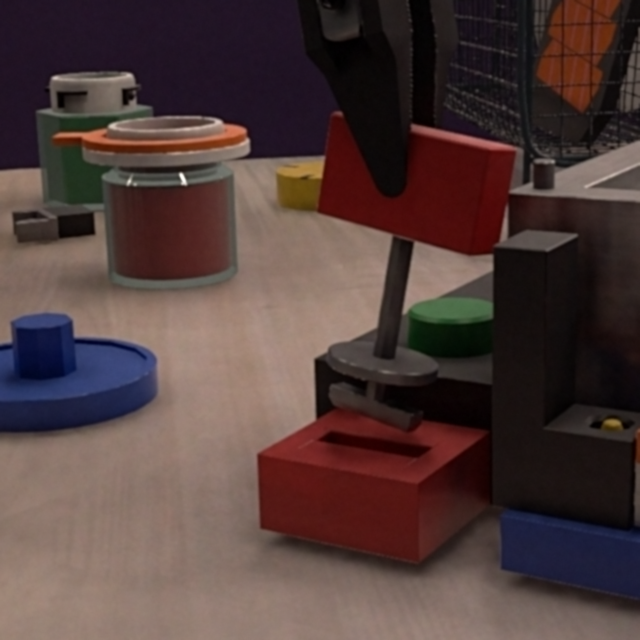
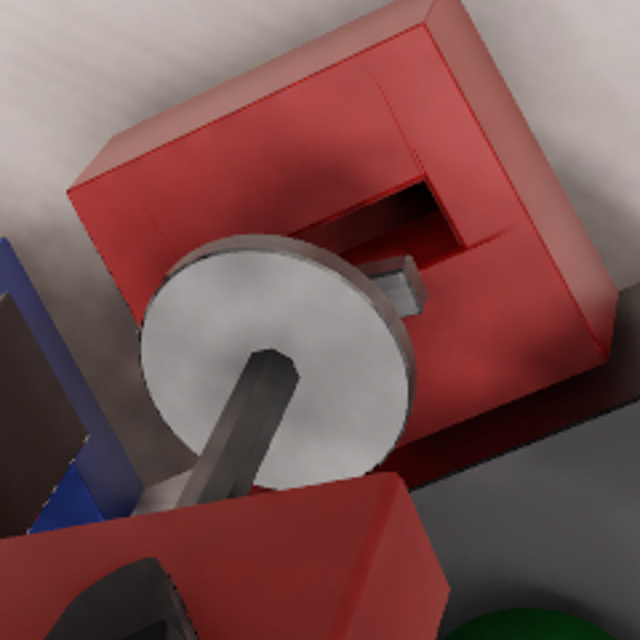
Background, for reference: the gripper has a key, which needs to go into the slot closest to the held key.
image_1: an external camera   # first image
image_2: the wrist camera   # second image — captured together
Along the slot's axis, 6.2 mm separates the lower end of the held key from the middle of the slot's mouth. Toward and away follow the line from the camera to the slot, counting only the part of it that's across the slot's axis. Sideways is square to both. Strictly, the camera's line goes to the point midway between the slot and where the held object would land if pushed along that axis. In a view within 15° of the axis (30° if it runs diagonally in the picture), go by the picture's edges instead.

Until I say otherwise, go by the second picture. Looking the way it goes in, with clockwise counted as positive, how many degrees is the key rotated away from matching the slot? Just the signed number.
+8.4
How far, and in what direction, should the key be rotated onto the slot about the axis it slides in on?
8.4 degrees counterclockwise
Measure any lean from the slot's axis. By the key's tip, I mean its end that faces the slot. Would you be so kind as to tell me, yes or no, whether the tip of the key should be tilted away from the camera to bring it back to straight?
Yes
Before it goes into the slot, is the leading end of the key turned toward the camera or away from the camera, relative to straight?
toward
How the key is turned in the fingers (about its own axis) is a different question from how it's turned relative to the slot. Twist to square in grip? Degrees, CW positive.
-7.1°
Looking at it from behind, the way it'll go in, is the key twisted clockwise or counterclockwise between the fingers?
clockwise
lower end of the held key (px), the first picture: [373, 418]
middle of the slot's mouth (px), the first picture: [372, 443]
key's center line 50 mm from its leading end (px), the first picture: [408, 208]
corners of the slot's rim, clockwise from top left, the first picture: [315, 439], [331, 430], [431, 447], [416, 457]
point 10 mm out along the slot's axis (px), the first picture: [372, 402]
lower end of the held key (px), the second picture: [311, 289]
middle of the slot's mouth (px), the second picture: [324, 265]
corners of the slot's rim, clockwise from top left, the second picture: [191, 283], [424, 178], [461, 247], [227, 349]
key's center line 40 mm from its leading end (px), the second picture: [193, 538]
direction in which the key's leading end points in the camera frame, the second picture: [0.33, -0.35, 0.88]
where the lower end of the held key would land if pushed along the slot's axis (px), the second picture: [322, 266]
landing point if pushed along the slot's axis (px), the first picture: [373, 443]
